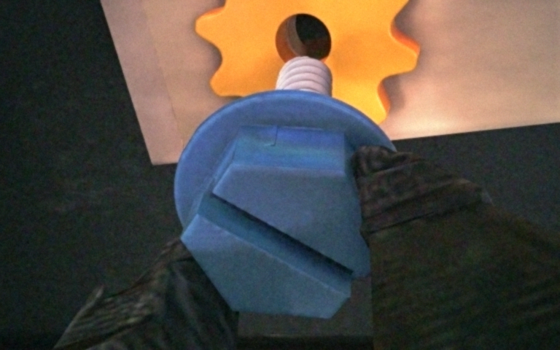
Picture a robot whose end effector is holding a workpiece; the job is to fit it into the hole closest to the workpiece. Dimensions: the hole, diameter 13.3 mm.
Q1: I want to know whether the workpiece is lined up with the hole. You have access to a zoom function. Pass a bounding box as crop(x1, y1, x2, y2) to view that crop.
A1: crop(120, 0, 400, 280)
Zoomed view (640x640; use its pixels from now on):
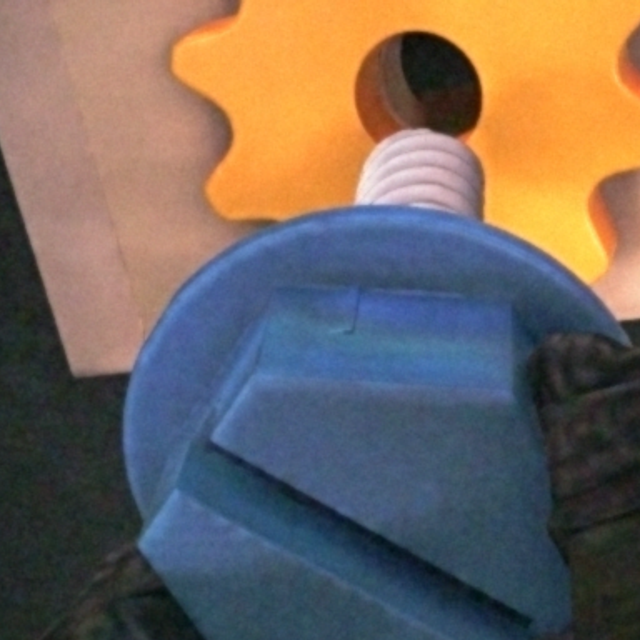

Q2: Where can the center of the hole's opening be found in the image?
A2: (417, 97)

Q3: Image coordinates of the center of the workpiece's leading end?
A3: (416, 185)

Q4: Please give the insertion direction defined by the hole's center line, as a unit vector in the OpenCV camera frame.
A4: [0.25, -0.42, 0.87]

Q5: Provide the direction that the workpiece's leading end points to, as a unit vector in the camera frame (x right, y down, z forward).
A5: [0.08, -0.50, 0.86]

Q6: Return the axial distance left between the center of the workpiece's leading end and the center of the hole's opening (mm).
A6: 17 mm

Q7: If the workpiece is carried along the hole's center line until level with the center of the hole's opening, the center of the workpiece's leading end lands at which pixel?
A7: (453, 136)

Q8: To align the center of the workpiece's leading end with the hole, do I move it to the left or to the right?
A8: Left

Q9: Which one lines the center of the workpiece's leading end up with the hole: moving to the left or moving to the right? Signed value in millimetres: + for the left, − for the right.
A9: +4

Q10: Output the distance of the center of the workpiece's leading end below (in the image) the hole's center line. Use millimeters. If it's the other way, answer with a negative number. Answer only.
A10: +4

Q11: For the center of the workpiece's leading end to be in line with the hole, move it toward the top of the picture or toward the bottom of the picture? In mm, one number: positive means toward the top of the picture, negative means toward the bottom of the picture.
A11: +4

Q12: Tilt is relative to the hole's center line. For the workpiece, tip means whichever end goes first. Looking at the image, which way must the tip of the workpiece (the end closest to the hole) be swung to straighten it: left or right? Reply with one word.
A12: right

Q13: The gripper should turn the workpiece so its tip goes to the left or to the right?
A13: So the tip goes to the right.

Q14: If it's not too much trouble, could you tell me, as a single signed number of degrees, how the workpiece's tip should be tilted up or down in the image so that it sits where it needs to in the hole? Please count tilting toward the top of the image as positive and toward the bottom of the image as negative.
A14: -4°

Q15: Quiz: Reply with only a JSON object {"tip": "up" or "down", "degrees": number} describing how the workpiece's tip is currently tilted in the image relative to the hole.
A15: {"tip": "up", "degrees": 4}
